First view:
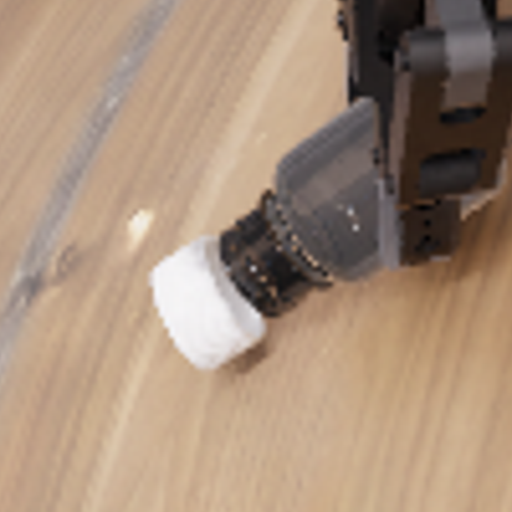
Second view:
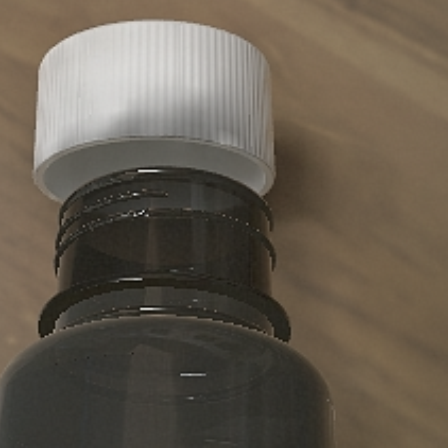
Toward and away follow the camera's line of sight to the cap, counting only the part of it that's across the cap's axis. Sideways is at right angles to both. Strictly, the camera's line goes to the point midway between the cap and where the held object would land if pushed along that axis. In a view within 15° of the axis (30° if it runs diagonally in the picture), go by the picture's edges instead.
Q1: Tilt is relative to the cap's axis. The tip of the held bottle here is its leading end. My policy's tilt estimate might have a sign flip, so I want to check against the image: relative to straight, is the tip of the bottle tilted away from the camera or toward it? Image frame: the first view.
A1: The tip is tilted away from the camera.
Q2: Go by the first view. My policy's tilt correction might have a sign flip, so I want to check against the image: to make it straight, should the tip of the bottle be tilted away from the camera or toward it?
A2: The tip should be tilted toward the camera.
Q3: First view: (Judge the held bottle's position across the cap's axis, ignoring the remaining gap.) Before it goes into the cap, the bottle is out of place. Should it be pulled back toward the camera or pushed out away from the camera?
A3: Pulled back
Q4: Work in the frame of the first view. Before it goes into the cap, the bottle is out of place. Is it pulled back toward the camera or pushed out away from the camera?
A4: Pushed out
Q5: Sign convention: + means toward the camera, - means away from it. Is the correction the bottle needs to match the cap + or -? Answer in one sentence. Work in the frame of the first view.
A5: The correction is +.
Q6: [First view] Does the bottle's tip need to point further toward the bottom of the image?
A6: No
